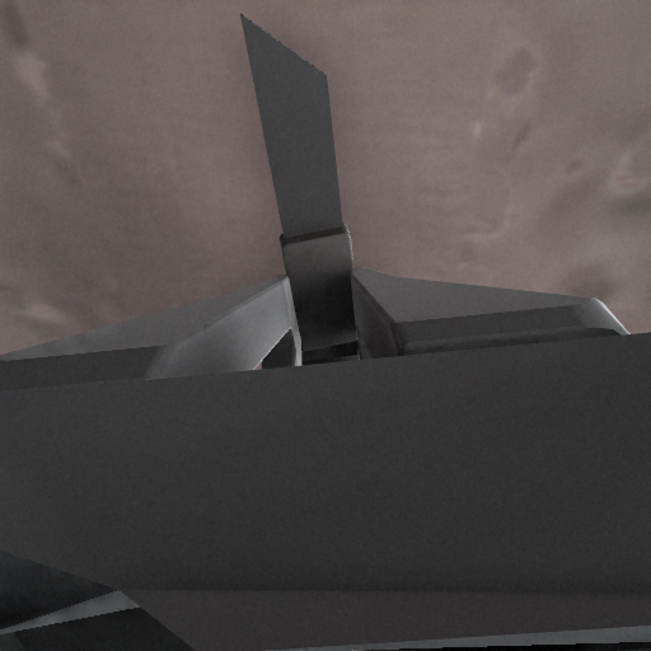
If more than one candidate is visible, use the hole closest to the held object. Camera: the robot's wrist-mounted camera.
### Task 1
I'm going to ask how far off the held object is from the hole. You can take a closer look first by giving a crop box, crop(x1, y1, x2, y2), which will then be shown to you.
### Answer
crop(190, 110, 530, 450)
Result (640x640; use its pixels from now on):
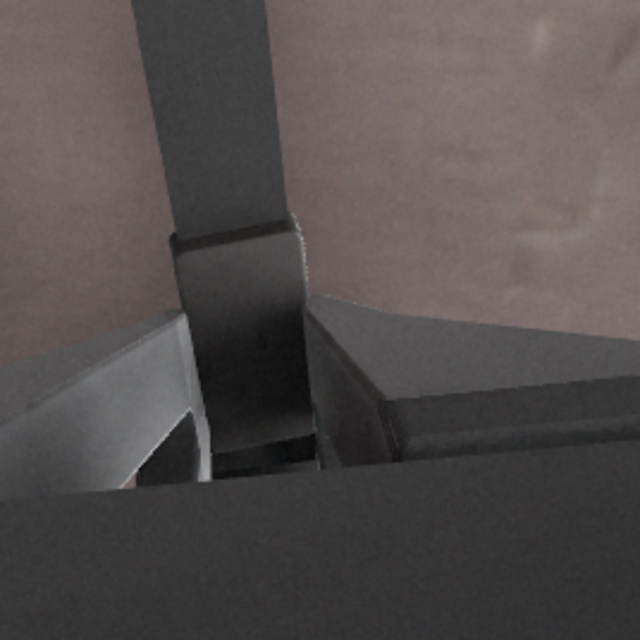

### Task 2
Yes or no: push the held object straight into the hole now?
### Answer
No. Roll the held object 7 deg clockwise, as seen from its back end. Then slide it straight in.

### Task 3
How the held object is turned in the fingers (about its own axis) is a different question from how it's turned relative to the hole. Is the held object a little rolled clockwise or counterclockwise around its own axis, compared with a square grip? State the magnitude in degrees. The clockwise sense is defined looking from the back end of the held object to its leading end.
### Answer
Counterclockwise, 9 deg

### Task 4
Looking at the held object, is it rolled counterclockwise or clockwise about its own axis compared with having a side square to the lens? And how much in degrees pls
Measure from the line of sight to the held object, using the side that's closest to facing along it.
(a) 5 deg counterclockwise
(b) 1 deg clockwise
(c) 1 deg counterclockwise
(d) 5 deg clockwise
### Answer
a
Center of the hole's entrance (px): (265, 436)
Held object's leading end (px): (263, 432)
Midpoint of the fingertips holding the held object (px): (254, 353)
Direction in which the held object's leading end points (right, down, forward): [0.11, 0.73, 0.67]
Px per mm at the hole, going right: 7.9
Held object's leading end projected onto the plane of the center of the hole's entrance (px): (264, 439)
